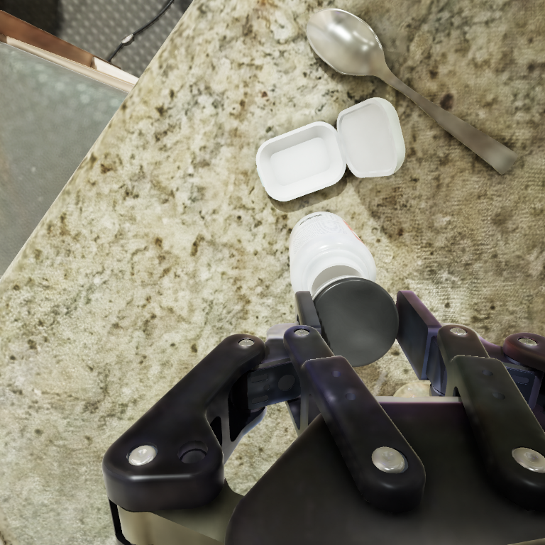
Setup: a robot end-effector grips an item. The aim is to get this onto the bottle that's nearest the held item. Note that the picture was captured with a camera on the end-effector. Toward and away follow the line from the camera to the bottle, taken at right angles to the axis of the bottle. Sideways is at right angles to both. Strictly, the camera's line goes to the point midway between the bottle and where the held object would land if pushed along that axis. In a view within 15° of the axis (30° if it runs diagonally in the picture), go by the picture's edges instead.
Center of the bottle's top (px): [338, 291]
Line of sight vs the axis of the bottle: 23°
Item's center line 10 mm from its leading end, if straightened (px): [351, 326]
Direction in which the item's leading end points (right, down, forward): [0.02, -0.08, 1.00]
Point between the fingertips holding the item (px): [351, 309]
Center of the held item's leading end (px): [348, 317]

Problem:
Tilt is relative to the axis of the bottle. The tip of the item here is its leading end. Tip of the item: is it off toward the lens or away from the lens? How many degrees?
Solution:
Away from the lens, 13°
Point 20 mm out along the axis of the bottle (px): [344, 307]

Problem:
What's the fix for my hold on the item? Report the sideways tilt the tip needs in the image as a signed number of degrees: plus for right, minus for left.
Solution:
6°

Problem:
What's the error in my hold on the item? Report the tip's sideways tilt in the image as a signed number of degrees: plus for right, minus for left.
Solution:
-6°
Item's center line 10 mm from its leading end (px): [352, 321]
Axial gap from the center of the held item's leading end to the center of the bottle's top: 23 mm
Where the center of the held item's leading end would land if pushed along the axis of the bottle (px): [341, 298]

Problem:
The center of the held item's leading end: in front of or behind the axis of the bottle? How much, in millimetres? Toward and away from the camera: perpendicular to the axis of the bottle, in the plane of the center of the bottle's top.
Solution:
4 mm behind
